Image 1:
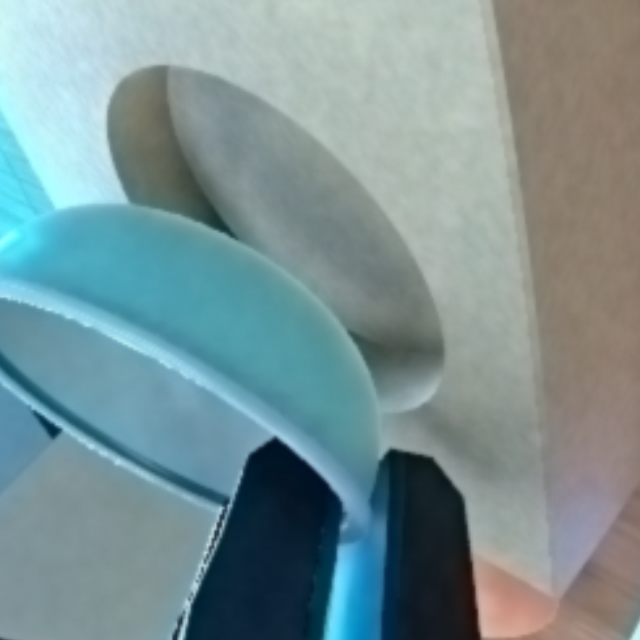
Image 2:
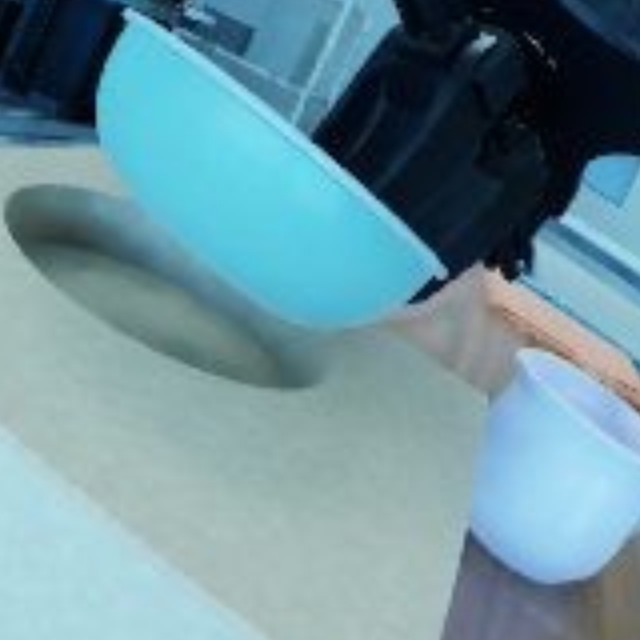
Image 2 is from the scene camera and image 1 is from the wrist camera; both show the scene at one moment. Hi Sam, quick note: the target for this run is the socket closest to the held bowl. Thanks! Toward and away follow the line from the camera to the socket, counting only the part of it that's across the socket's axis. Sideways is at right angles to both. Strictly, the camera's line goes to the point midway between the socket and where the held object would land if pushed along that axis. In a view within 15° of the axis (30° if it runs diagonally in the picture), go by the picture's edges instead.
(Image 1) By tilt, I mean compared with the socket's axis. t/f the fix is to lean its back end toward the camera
false
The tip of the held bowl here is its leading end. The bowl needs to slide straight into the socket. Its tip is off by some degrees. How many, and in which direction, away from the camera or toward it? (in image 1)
2 degrees, away from the camera.
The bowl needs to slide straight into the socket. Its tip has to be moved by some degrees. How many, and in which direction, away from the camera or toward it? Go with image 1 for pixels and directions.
2 degrees, toward the camera.
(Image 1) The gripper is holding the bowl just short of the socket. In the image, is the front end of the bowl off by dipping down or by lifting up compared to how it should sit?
up
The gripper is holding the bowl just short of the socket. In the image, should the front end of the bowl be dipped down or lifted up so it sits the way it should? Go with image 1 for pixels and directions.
down
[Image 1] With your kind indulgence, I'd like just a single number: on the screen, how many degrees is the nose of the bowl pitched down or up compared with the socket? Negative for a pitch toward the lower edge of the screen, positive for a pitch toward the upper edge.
+15°
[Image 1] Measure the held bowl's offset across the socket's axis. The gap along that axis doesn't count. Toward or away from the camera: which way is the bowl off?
Away from the camera
